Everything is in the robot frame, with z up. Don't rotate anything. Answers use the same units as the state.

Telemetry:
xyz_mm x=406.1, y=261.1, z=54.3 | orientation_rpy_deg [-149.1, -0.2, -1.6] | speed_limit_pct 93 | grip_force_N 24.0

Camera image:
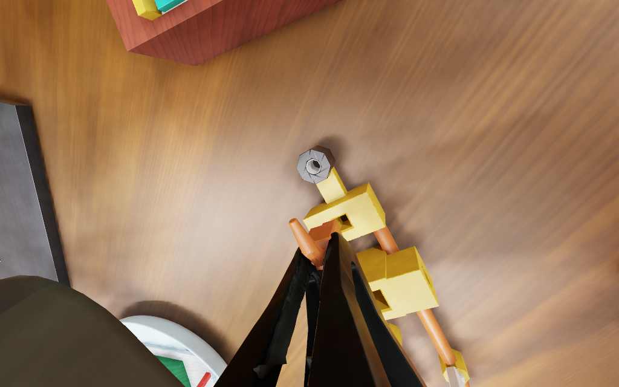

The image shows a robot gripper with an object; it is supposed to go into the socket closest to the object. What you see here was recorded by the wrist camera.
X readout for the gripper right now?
406.1 mm

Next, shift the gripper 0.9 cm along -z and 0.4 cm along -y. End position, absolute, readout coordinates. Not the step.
x=406.1, y=257.1, z=45.3
